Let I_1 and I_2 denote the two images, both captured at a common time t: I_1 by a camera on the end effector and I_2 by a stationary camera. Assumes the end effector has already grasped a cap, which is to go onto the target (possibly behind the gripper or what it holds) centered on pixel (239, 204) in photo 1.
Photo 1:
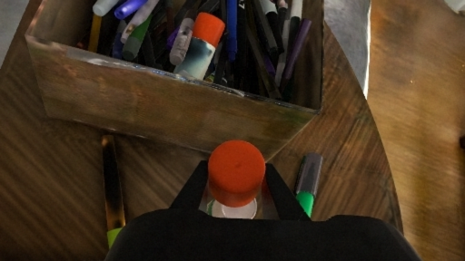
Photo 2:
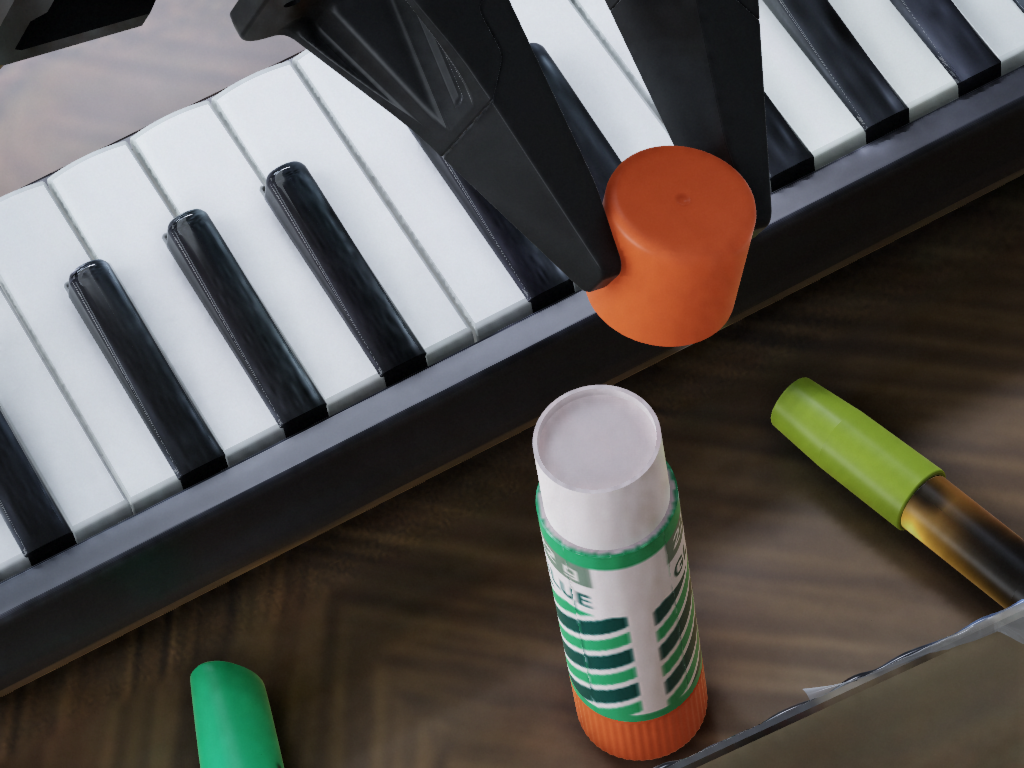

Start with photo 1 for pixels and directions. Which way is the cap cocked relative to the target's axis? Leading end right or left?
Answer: Right
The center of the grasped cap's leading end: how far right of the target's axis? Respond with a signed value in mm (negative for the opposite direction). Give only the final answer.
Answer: -15.0
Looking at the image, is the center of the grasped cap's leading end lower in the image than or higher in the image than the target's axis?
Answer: Higher
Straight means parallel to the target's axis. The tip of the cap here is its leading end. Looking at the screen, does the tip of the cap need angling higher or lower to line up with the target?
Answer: Higher
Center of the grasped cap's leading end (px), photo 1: [234, 182]
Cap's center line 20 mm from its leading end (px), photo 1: [236, 167]
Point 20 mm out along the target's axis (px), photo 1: [250, 197]
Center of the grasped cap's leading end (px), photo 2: [659, 288]
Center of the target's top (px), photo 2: [596, 438]
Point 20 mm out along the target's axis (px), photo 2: [586, 376]
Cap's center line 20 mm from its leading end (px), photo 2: [679, 211]
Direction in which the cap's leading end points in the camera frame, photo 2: [-0.14, 0.62, 0.77]
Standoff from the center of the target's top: 37.1 mm
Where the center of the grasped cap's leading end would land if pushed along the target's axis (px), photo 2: [676, 408]
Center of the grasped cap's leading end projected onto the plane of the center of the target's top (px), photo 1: [215, 199]
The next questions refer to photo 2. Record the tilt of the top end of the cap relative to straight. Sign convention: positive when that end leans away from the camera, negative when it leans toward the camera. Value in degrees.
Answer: 4°
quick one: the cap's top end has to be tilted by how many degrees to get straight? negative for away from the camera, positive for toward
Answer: +4°
